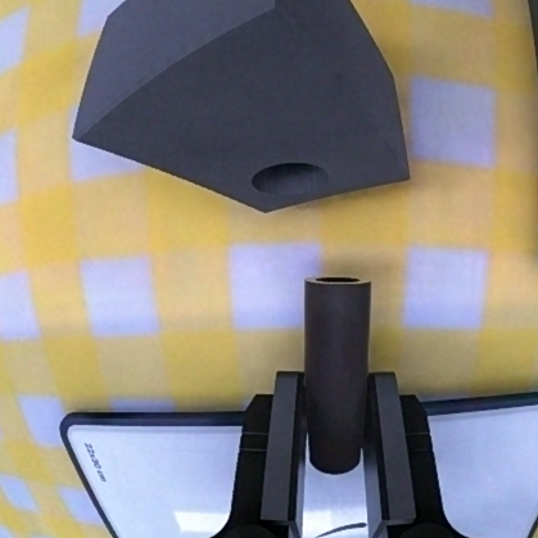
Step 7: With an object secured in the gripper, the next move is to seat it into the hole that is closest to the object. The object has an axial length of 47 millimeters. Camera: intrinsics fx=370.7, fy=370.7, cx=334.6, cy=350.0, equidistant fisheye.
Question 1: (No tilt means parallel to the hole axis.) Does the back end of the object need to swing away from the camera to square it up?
No
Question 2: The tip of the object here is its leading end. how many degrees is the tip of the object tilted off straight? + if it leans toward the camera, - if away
+14°
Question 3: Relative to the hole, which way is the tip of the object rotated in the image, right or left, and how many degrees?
Right, 4 degrees
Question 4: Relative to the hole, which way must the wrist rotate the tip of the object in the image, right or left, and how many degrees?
Left, 4 degrees
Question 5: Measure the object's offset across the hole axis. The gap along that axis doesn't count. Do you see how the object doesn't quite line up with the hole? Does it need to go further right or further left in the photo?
It needs to go further left.
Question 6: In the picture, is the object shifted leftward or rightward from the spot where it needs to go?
It's shifted rightward.
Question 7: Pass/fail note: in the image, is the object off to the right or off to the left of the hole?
Off to the right
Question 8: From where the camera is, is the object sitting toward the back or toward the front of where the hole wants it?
back
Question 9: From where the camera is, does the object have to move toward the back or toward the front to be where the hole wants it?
front
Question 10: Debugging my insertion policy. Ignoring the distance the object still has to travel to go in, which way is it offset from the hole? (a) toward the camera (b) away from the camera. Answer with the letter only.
b
